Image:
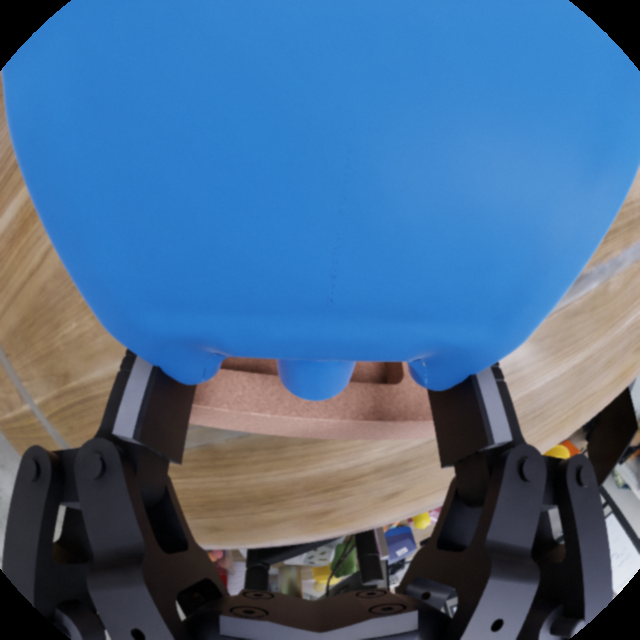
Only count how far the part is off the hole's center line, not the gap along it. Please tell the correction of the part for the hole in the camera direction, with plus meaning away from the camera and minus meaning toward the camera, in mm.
+25.5 mm
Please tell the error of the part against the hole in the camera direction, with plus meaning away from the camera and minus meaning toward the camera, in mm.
-25.5 mm
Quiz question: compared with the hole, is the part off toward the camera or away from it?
Toward it
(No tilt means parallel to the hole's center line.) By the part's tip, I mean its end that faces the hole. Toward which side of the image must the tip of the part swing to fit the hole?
Left
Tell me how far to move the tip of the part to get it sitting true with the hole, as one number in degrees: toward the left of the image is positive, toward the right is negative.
5°
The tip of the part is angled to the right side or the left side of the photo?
It is angled to the right side.
